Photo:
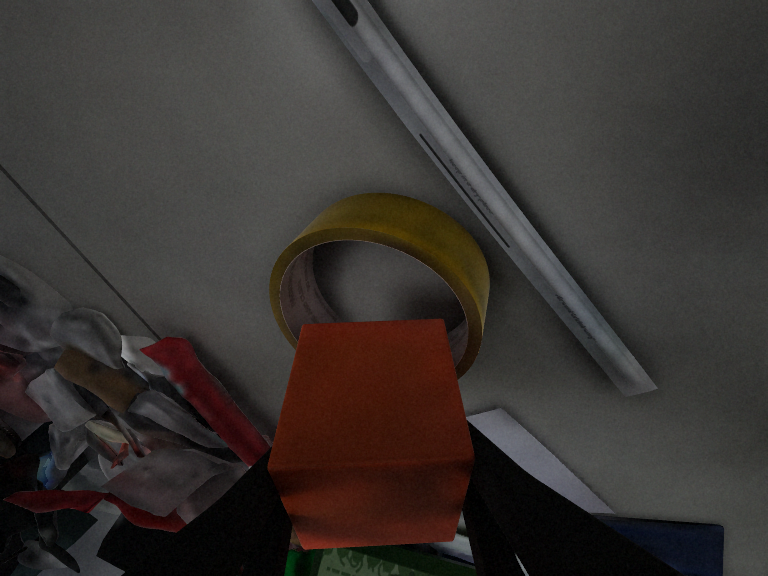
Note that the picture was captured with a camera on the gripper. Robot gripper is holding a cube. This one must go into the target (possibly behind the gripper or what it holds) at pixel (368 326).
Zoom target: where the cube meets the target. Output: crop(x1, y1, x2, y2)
crop(240, 186, 630, 576)
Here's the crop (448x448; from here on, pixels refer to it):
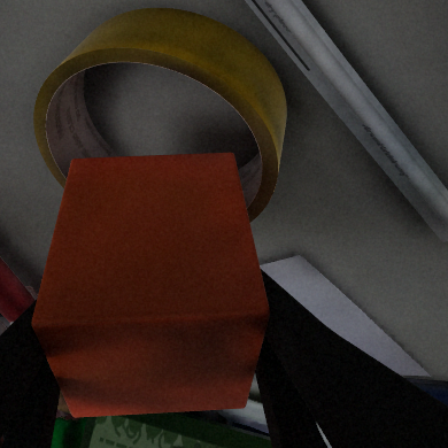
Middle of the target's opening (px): [147, 161]
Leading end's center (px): [155, 210]
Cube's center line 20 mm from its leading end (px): [157, 263]
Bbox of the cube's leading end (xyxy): [71, 150, 234, 258]
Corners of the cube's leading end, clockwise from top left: [71, 156], [234, 150], [222, 252], [92, 258]
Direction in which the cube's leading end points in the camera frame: [-0.04, -0.59, 0.80]
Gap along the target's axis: 11.4 mm
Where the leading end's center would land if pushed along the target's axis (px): [165, 186]

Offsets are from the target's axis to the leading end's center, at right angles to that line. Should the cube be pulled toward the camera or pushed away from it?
pulled

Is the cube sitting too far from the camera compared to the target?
Yes

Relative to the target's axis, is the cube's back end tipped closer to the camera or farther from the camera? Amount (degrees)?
6.3° closer

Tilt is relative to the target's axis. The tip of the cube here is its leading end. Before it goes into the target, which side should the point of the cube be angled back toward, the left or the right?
It should be angled back toward the right.

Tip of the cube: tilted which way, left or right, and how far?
18.4° to the left
